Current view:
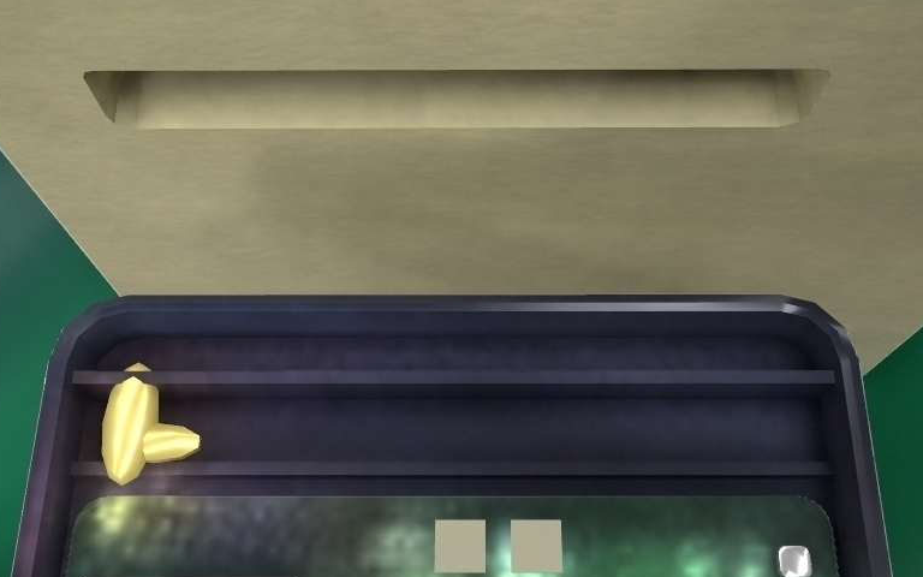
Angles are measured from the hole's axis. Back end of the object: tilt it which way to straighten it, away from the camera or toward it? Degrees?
Away from the camera, 3°
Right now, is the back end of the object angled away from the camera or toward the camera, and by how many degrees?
Toward the camera, 3 degrees
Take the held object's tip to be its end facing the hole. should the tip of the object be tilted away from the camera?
no
